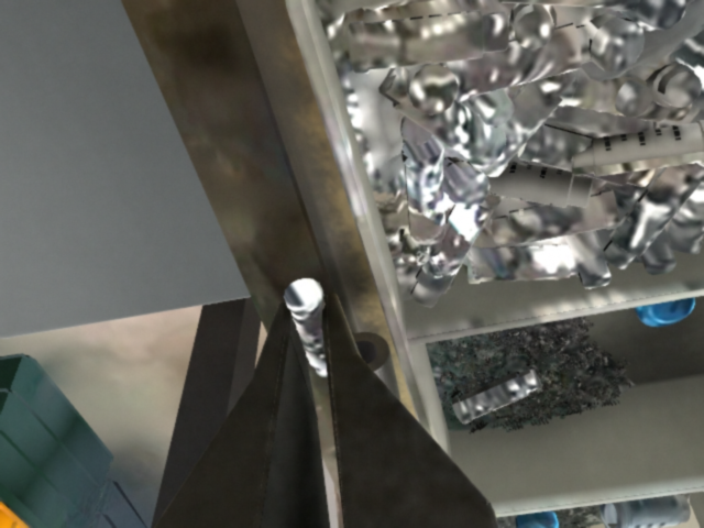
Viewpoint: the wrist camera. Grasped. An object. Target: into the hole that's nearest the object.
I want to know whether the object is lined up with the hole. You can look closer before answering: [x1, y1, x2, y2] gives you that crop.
[230, 280, 430, 480]
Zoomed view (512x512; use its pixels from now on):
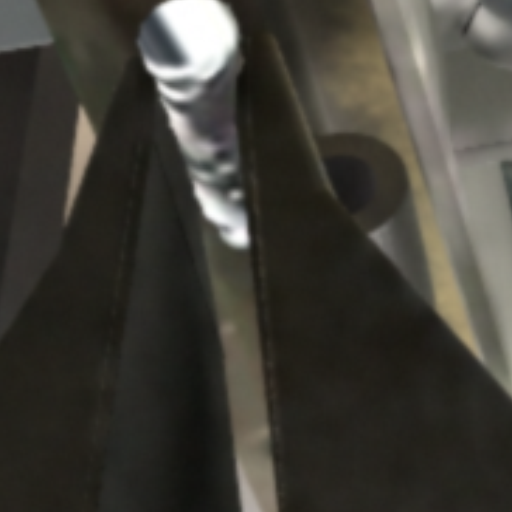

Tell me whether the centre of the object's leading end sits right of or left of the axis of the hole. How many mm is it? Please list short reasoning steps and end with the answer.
Leading end at (251, 225), hole at (334, 187)
Gap along the axis ≈ 4.6 mm
Pushed straight in, it lands at (260, 255)
Its miss has a component of 90.2 px left
Scale that way ≈ 9.99 px/mm
Offset = 90.2 / 9.99 = 9.0 mm
Answer: Left, 9.0 mm

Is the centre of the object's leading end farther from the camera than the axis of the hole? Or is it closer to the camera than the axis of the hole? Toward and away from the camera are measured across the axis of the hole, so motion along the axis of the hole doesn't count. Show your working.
Leading end at (251, 225), hole at (334, 187)
Gap along the axis ≈ 4.6 mm
Pushed straight in, it lands at (260, 255)
Its miss has a component of 44.4 px closer to the camera
Scale that way ≈ 7.57 px/mm
Offset = 44.4 / 7.57 = 5.9 mm
Answer: Closer

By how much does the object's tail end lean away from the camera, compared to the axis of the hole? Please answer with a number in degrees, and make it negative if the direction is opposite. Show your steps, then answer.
If it were straight, the object would be seen about 42° from end-on
It's seen about 42° from end-on
Its tail end leans 42 - 42 = 0°
Answer: 0

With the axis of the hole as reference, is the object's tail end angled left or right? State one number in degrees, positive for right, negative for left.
-1

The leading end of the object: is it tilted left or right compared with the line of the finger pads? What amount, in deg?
Left, 1 deg

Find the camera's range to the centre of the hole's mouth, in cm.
17.6 cm

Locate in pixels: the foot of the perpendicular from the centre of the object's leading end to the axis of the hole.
(326, 156)
